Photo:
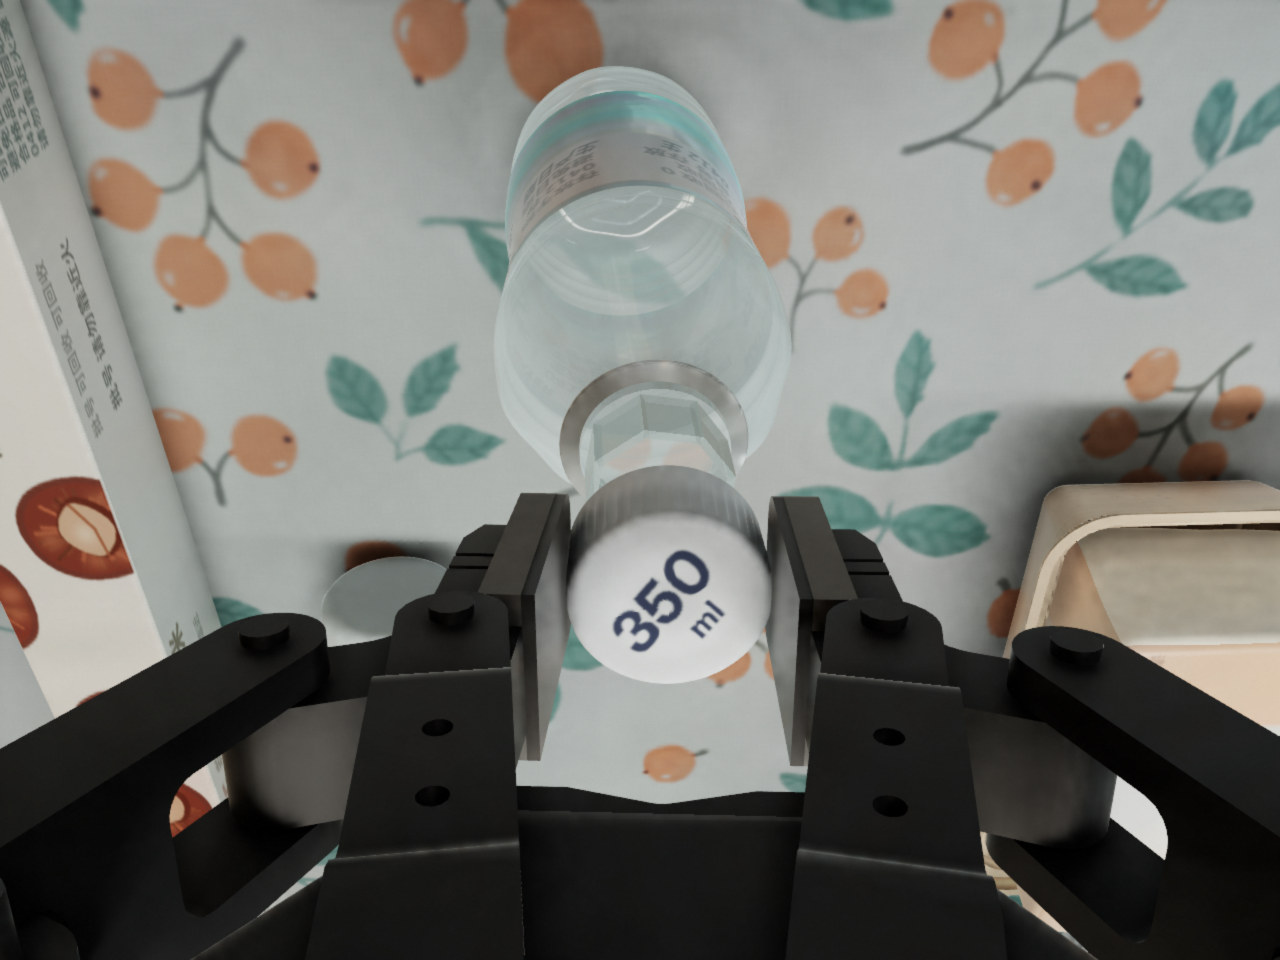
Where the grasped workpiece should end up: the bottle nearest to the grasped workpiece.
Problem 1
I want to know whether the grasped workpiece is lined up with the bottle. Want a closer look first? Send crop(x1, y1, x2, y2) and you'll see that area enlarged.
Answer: crop(520, 360, 860, 700)
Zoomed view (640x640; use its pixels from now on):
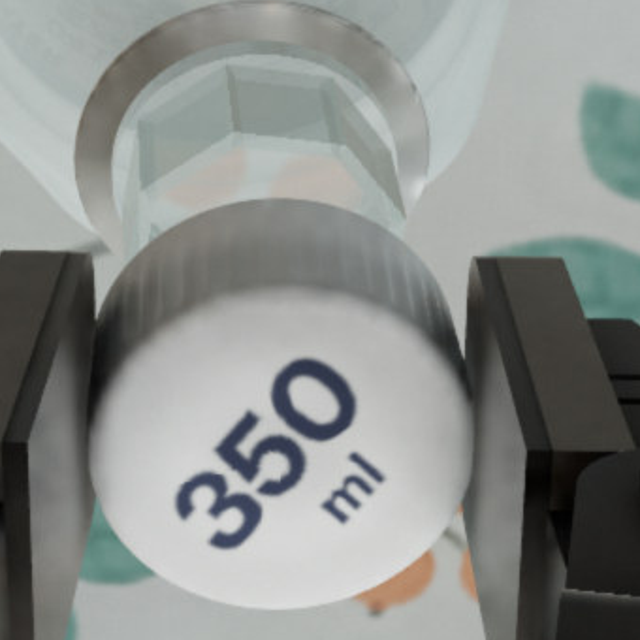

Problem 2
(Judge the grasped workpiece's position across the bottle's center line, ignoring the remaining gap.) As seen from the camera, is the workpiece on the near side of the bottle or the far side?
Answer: far

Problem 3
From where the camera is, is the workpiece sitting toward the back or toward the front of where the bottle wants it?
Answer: back

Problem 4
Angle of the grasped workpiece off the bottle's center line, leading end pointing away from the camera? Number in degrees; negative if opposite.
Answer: 7

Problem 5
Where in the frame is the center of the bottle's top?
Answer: (264, 251)

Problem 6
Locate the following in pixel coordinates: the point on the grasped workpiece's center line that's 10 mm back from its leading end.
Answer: (280, 427)

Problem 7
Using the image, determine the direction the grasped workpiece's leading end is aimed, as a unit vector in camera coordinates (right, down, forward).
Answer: [-0.03, -0.46, 0.89]

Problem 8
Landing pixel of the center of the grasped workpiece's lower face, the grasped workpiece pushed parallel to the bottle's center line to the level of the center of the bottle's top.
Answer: (263, 277)
